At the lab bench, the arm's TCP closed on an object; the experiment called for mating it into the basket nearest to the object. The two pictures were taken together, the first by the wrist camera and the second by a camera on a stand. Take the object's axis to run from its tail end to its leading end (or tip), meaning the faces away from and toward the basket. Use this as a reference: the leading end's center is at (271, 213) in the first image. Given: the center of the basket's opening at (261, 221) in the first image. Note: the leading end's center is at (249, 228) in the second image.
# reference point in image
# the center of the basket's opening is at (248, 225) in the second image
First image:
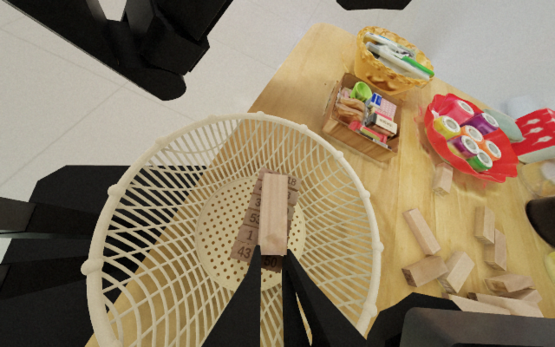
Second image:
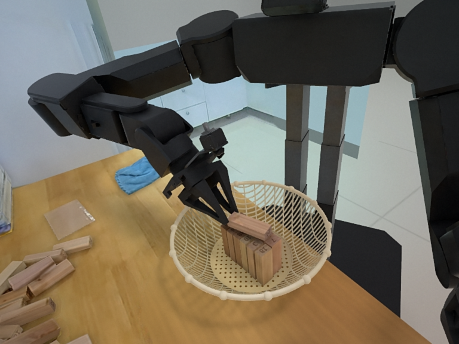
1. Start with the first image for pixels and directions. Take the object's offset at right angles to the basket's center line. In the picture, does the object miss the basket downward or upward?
It misses upward in the picture.
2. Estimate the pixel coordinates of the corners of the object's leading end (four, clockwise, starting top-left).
(262, 177), (283, 180), (282, 253), (257, 253)
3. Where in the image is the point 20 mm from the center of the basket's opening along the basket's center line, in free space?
(265, 218)
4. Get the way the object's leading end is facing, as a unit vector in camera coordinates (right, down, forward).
[-0.22, 0.35, 0.91]
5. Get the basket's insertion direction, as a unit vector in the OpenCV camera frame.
[-0.22, 0.37, 0.90]
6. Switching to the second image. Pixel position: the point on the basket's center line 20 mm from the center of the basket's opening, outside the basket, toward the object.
(247, 215)
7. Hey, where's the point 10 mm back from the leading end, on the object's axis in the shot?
(248, 223)
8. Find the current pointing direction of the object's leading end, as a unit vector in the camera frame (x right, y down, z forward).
[0.12, 0.84, 0.53]
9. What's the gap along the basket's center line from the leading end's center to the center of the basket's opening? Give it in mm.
3.0 mm
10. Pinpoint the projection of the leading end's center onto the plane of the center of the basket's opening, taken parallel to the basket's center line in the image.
(249, 230)
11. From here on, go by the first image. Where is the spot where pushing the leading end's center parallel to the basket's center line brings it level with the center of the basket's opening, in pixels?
(271, 213)
